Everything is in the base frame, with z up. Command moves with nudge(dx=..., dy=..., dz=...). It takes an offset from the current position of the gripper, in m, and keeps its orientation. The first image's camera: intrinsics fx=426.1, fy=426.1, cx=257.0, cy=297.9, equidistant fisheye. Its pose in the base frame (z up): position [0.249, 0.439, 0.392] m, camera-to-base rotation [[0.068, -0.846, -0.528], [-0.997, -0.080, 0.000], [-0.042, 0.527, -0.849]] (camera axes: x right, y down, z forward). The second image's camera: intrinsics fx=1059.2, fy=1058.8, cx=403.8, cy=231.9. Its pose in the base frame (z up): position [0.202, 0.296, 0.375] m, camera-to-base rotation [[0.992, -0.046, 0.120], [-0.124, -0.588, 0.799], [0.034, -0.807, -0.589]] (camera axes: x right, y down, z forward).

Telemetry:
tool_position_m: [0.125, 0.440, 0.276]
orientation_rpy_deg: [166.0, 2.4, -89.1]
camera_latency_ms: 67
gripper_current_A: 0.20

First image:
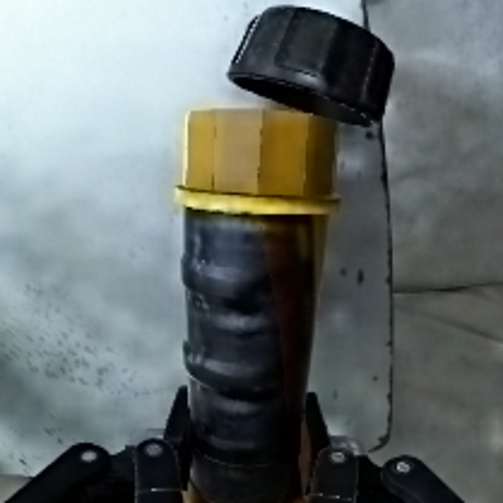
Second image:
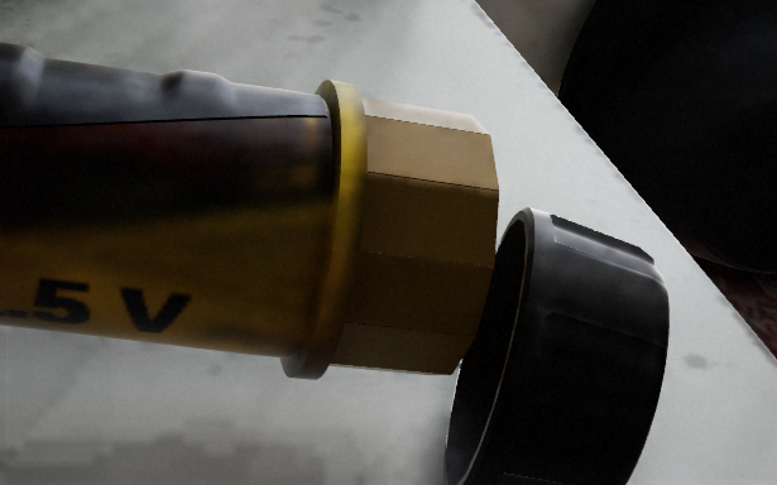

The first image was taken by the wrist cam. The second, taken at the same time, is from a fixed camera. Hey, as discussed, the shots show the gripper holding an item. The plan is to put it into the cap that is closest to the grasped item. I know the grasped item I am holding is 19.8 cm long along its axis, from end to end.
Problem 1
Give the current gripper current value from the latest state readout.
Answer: 0.20 A
